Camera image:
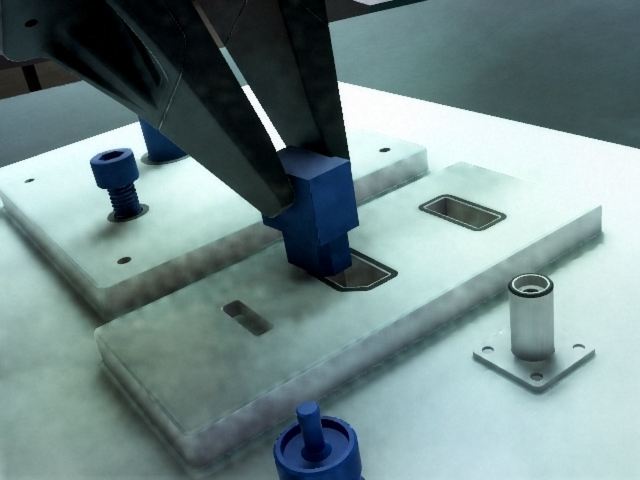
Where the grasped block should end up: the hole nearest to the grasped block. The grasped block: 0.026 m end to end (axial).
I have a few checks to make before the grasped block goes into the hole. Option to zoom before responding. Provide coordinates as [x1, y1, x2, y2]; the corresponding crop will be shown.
[230, 150, 430, 350]
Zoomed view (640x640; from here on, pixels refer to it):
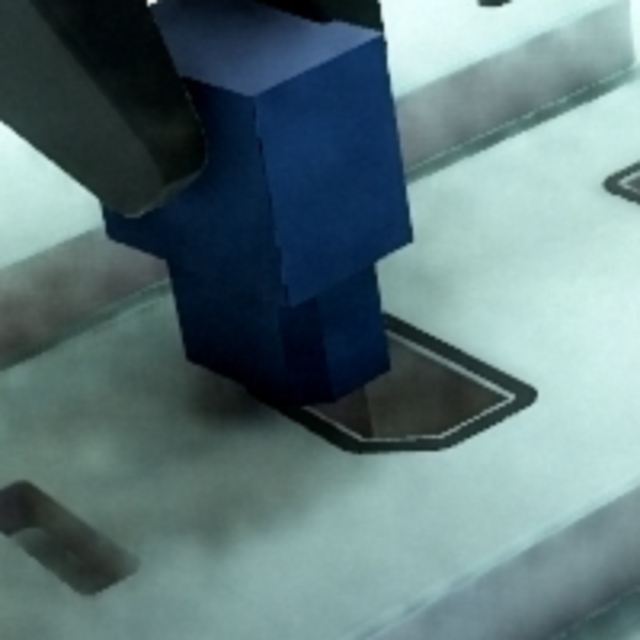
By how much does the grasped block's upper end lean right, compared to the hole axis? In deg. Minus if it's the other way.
0
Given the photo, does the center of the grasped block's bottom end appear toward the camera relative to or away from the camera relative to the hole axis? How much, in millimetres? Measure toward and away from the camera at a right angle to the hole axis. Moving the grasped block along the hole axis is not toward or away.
Away, 5 mm
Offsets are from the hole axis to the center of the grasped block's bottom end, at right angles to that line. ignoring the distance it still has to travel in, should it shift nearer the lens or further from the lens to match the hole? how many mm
nearer the lens, 5 mm
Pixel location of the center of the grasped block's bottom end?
(278, 360)
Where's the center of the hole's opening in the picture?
(374, 382)
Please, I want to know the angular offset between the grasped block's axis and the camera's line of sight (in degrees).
62°
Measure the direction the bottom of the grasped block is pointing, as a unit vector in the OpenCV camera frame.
[0.15, 0.88, 0.45]
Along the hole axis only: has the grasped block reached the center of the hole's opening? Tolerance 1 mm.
Yes
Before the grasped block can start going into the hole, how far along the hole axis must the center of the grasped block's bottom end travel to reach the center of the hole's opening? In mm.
0 mm
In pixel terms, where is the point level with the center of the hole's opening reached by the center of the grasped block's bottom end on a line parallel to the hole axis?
(279, 363)
